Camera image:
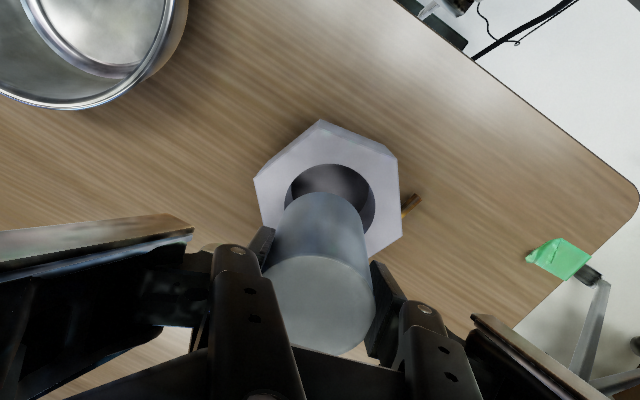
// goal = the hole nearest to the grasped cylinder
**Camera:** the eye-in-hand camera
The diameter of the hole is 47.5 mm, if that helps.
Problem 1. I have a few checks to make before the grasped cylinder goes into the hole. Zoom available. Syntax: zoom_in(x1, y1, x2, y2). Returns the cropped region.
zoom_in(200, 110, 480, 390)
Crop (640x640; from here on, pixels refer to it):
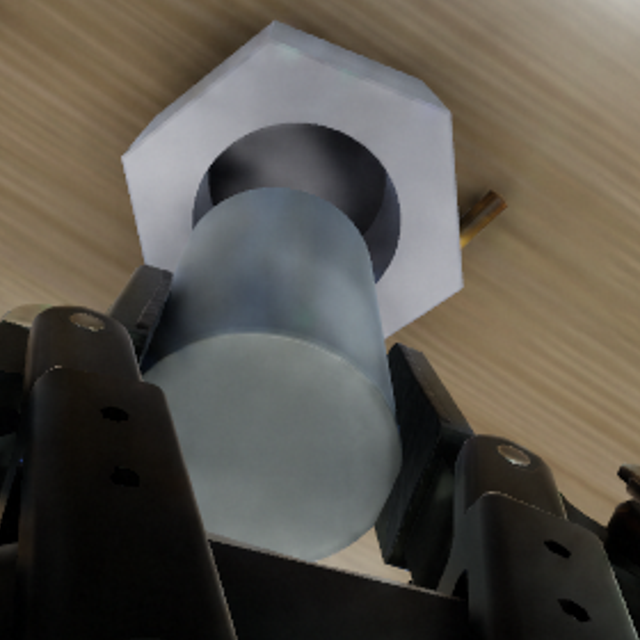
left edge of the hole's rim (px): (192, 220)
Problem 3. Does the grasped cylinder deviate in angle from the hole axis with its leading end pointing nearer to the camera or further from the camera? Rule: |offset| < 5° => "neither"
neither
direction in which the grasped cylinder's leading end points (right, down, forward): [0.05, -0.35, 0.93]
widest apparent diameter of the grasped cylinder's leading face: 191 px
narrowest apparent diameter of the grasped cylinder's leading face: 171 px
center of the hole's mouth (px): (296, 224)
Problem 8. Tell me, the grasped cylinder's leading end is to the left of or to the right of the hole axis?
left
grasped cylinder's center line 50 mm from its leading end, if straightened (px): (267, 404)
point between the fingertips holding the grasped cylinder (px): (266, 355)
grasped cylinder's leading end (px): (276, 276)
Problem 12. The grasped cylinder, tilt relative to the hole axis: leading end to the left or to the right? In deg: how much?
right, 1°
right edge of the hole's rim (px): (400, 229)
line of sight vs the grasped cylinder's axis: 26°
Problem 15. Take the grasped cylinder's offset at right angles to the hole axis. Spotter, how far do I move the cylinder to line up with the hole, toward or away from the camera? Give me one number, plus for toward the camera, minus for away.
+11 mm
